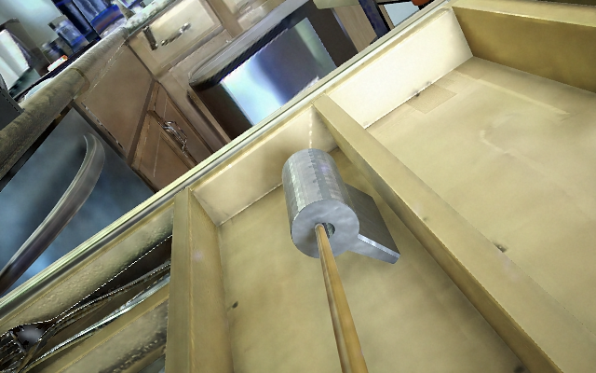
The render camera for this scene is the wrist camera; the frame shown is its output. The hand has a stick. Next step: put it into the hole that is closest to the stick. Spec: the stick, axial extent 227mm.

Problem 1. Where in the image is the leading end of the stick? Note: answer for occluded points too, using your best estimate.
(319, 227)
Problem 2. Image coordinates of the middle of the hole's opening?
(325, 230)
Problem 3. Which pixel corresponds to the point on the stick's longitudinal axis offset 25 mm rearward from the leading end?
(329, 268)
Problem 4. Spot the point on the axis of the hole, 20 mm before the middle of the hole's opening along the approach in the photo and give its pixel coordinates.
(334, 263)
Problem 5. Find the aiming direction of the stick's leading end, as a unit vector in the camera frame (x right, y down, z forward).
[-0.09, -0.45, 0.89]
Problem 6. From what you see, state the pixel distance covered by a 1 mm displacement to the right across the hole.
2.7
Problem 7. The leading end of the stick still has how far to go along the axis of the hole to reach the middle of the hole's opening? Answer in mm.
3 mm
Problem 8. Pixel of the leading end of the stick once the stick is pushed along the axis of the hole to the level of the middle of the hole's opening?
(318, 223)
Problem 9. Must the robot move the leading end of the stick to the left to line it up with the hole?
no
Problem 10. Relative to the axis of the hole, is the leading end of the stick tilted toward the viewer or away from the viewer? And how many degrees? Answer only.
1 degree away
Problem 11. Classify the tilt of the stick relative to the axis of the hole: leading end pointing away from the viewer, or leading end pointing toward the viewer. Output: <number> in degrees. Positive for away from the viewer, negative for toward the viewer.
+1
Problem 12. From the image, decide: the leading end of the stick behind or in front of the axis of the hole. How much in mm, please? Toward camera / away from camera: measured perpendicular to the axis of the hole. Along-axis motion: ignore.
4 mm in front
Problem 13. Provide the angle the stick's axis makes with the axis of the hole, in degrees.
1
